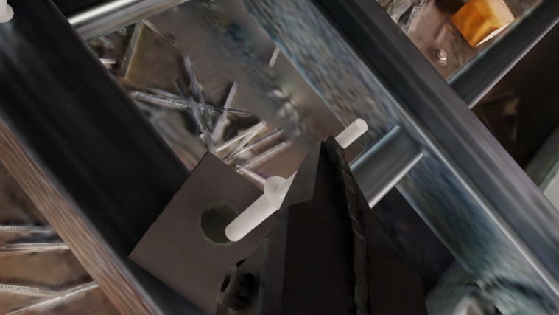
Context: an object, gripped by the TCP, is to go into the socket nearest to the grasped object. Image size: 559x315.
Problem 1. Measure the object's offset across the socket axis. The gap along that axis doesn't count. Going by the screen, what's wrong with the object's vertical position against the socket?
It's low
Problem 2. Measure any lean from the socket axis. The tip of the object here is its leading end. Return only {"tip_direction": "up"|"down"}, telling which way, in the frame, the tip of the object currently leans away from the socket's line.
{"tip_direction": "down"}
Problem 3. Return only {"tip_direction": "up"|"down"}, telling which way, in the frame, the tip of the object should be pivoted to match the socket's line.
{"tip_direction": "up"}
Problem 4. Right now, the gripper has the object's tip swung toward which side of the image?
Left
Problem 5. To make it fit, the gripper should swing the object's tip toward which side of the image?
Right
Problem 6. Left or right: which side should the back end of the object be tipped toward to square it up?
Left
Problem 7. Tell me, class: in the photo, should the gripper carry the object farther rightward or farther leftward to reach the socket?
It should carry it farther leftward.
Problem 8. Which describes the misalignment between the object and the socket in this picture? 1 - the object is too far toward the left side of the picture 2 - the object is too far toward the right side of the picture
2
